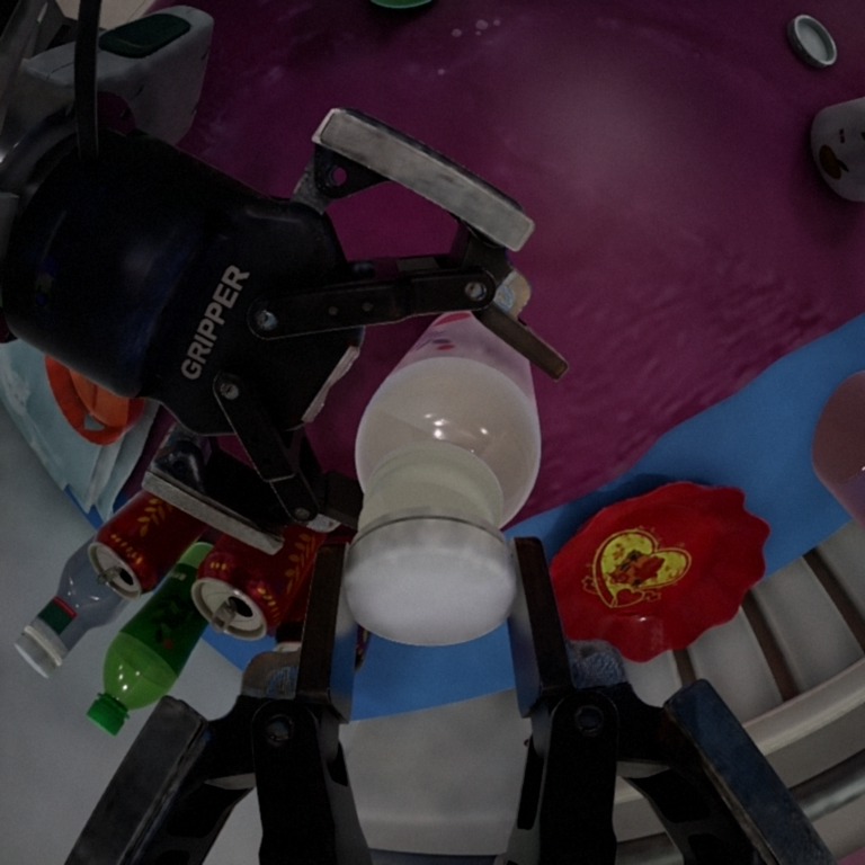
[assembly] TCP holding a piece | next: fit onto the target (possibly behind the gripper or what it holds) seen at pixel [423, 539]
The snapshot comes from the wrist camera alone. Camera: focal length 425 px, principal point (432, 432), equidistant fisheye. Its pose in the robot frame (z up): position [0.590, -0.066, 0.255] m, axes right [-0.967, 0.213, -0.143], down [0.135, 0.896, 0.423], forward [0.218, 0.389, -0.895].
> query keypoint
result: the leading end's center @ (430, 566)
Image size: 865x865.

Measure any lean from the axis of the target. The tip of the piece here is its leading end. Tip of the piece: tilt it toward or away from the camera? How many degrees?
Away, 6°

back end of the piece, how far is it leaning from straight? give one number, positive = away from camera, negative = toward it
+6°

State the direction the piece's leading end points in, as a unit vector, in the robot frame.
[0.10, -0.15, -0.98]

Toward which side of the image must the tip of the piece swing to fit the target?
Right

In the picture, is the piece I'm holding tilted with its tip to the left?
Yes

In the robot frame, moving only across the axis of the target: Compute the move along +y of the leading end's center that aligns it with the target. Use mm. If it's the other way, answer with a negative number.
-1
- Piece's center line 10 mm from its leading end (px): (429, 599)
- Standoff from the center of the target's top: 10 mm
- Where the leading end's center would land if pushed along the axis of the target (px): (435, 540)
